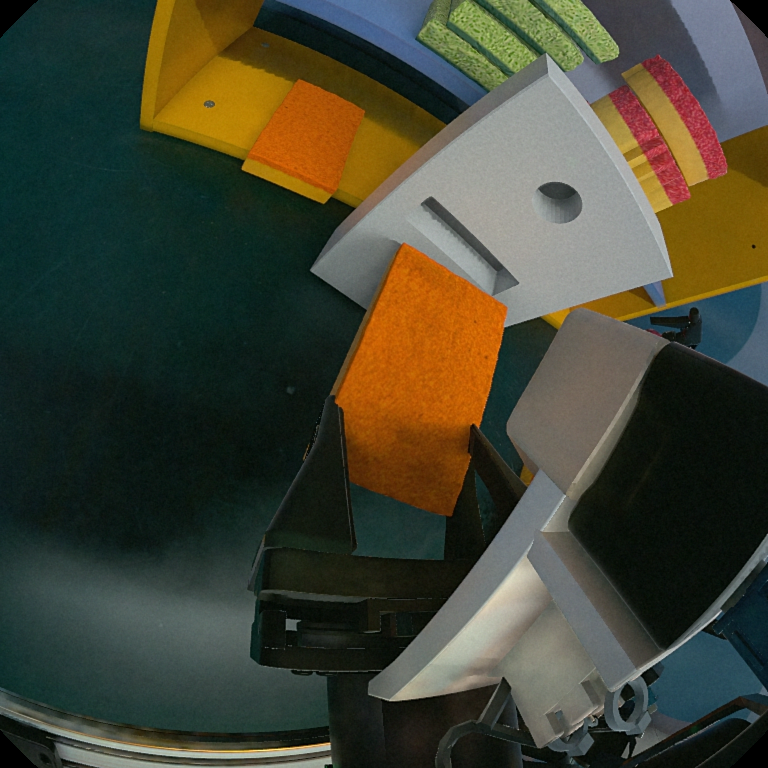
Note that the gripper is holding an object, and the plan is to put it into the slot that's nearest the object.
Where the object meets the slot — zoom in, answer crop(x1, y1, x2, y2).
crop(250, 20, 720, 490)
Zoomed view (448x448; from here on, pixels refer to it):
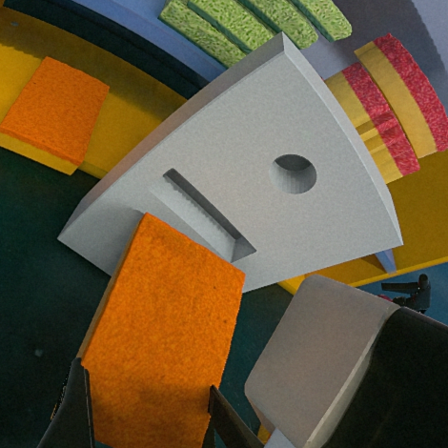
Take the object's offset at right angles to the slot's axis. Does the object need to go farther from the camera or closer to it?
Closer to the camera, by 16.6 mm.
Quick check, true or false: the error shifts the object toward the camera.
False
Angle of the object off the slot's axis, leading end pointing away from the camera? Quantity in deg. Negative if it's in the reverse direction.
-3
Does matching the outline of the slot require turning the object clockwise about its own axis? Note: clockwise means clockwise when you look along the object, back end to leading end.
yes
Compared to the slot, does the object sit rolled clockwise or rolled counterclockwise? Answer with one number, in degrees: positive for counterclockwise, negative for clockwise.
11
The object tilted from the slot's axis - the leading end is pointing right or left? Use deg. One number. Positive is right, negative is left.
0
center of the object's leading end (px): (191, 250)
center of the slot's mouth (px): (205, 219)
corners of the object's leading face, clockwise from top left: (148, 209), (247, 273), (226, 285), (132, 227)
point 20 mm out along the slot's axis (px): (197, 245)
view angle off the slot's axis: 44°
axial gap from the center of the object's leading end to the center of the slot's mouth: 10.1 mm
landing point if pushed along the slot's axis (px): (195, 237)
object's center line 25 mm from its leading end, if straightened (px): (180, 284)
